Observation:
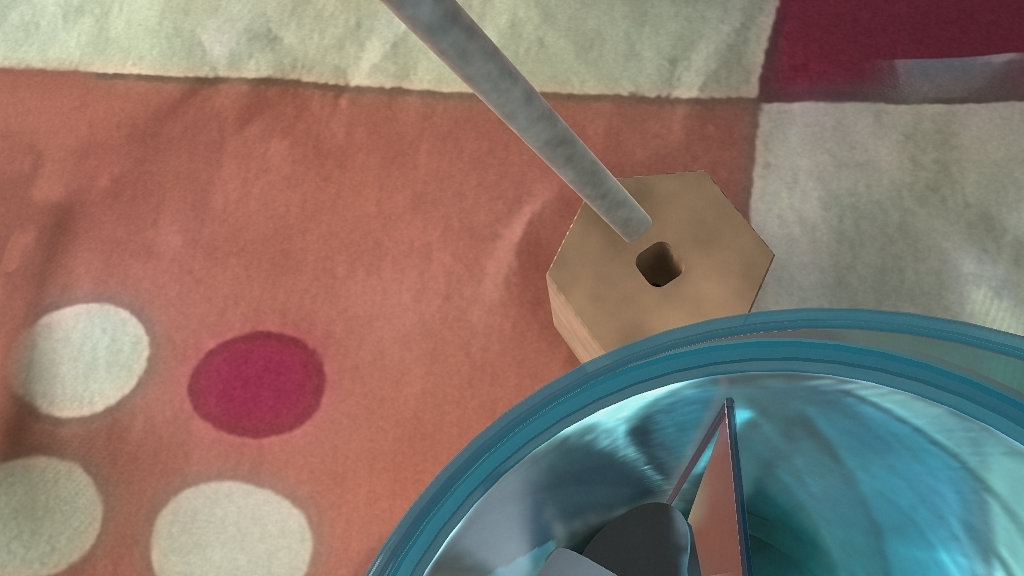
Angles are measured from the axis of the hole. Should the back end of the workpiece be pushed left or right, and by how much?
Right, 21°

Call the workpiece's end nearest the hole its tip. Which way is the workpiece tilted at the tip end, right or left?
Right

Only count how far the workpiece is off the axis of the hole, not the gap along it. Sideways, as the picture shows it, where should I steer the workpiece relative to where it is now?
Further right

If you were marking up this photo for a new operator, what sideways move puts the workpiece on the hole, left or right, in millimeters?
Right, 6.4 mm
